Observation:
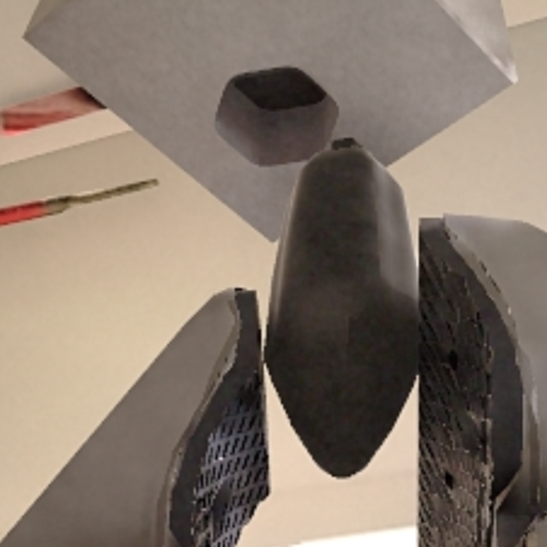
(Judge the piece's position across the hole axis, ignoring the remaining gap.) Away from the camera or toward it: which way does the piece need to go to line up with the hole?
toward
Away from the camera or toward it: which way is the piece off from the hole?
away
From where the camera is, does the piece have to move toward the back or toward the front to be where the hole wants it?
front
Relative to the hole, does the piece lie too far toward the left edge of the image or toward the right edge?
It lies too far toward the right edge.
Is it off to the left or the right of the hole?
right
